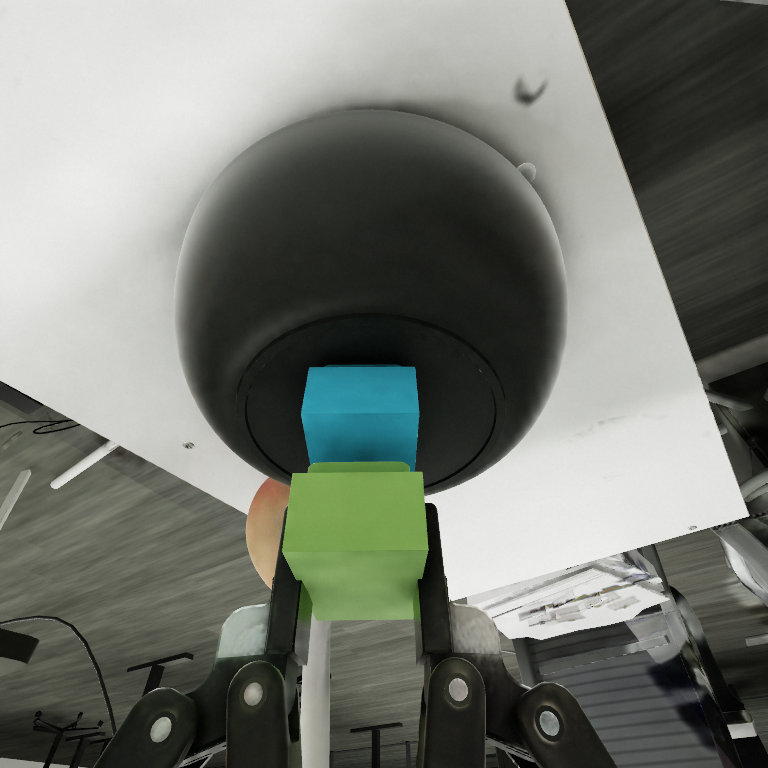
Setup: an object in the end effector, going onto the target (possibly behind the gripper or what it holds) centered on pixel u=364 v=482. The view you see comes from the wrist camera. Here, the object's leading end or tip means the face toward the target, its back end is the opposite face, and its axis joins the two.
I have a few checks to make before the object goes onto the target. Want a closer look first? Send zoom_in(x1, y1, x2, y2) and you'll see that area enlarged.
zoom_in(210, 380, 510, 680)
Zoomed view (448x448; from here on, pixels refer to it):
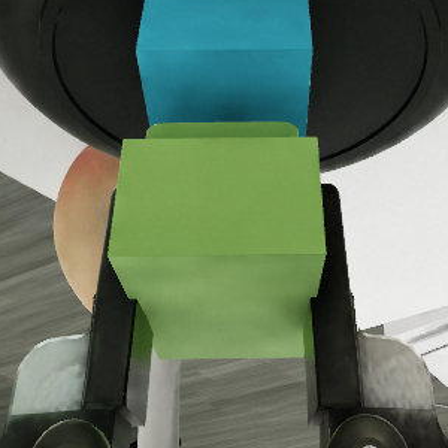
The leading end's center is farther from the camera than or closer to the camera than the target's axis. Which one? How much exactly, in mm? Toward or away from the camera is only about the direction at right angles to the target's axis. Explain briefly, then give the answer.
Leading end at (228, 193), target at (230, 153)
Gap along the axis ≈ 8.5 mm
Pushed straight on, it lands at (229, 158)
Its miss has a component of 4.9 px farther from the camera
Scale that way ≈ 2.69 px/mm
Offset = 4.9 / 2.69 = 1.8 mm
So: farther, 1.8 mm
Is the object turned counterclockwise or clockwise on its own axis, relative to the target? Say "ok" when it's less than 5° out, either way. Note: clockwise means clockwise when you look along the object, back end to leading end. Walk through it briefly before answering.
Across its leading end, its midline runs from (163, 194) to (292, 192)
Matched to the target, that would run from (163, 194) to (292, 192)
So it's rolled about 0°
So: ok
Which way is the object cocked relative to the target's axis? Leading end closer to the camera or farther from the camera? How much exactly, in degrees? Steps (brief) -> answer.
If it were straight, the object would be seen about 59° from end-on
It's seen about 66° from end-on
Its back end leans 66 - 59 = 7° farther from the camera, so its leading end points closer to the camera
So: closer, 7°
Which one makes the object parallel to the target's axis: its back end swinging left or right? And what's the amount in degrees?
left, 1°
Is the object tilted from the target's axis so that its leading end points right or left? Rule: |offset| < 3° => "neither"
neither
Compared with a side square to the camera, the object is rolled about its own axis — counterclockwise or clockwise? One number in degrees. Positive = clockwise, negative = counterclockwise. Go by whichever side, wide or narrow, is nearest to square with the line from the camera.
-3
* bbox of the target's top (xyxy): [133, 48, 313, 229]
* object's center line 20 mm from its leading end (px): (226, 295)
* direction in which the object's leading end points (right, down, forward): [-0.01, -0.77, 0.64]
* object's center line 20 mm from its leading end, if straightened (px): (225, 290)
